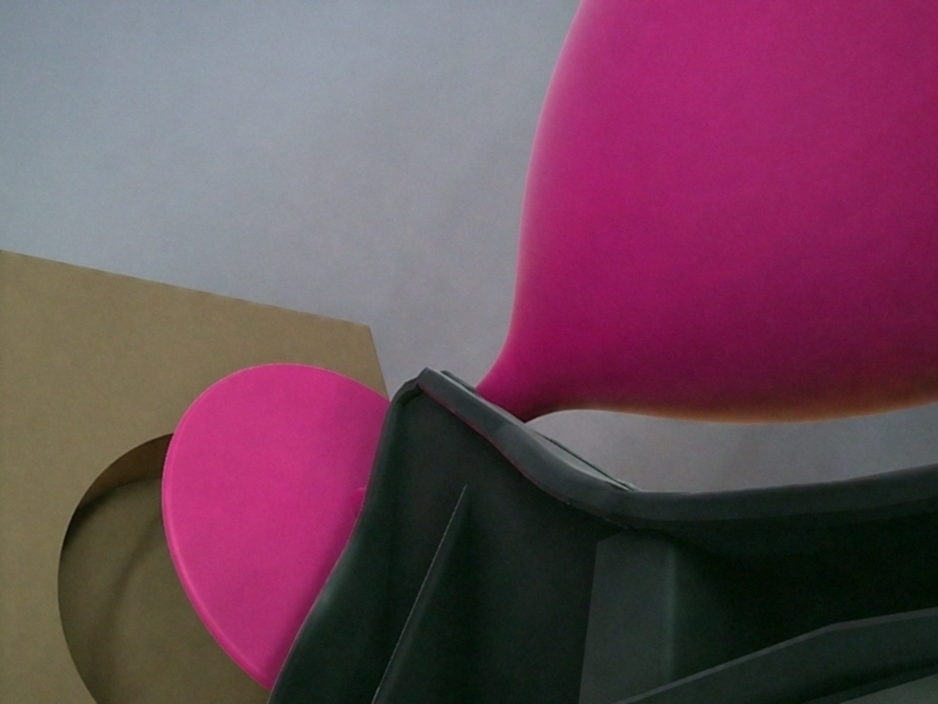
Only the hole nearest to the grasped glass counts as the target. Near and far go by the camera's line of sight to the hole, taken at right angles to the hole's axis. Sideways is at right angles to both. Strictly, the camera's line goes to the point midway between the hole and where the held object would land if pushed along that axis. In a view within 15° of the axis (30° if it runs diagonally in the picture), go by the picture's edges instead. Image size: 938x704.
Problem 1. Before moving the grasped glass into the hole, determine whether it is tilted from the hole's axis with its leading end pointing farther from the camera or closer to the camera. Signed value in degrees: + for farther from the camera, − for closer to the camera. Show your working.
Leading end at (345, 529)
50 mm back along its center line: (516, 389)
If it were straight, that would be at (509, 395)
The difference has a component of 10.0 px farther from the camera
At about 3.41 px/mm, that's 10.0 / 3.41 = 2.9 mm
Its rear end leans asin(2.9 / 50) = 3° that way, so its leading end points closer to the camera
=> -3
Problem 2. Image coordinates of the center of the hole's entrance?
(249, 586)
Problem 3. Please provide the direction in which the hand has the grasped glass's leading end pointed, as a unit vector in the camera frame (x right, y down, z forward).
[-0.64, 0.57, 0.52]
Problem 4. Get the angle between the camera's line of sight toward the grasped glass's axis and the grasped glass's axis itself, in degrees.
45
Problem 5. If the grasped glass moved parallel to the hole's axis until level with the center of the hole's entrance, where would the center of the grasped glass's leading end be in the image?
(255, 603)
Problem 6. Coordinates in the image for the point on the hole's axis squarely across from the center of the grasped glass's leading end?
(337, 511)
